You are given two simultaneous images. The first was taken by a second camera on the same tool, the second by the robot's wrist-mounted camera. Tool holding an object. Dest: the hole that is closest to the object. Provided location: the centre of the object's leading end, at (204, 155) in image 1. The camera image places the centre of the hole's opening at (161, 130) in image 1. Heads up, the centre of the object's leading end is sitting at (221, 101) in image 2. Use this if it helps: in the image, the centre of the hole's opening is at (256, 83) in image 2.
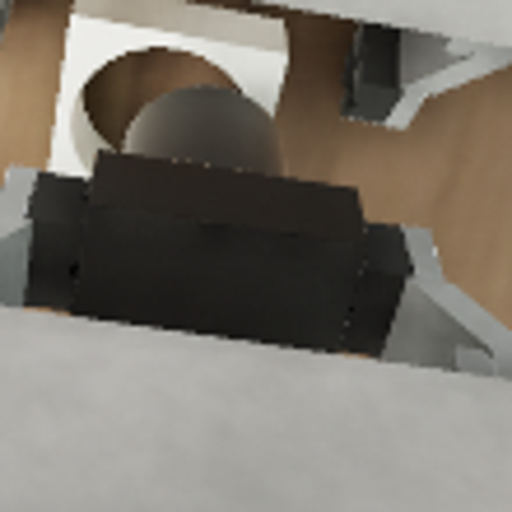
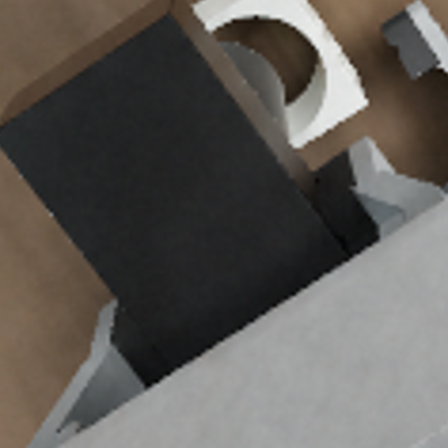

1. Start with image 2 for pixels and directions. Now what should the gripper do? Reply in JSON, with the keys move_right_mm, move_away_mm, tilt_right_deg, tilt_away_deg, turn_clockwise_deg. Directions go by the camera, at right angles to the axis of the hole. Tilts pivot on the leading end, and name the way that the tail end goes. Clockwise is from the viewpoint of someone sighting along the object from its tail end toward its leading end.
{"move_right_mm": 10.1, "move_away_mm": -3.1, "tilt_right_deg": 1, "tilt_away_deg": 1, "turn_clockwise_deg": 0}
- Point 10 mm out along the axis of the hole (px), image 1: (159, 152)
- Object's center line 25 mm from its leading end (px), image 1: (202, 219)
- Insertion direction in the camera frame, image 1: [0.03, -0.49, 0.87]
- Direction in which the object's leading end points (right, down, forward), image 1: [0.03, -0.50, 0.86]
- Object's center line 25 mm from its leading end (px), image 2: (220, 148)
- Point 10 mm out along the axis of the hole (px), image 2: (257, 100)
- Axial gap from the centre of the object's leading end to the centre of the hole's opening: 3.3 mm
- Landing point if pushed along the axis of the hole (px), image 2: (221, 95)
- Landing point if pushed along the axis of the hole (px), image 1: (204, 148)

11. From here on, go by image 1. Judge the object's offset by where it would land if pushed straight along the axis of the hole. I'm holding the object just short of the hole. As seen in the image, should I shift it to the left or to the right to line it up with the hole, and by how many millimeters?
To the left, 9.9 mm

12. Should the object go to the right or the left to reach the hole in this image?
The left
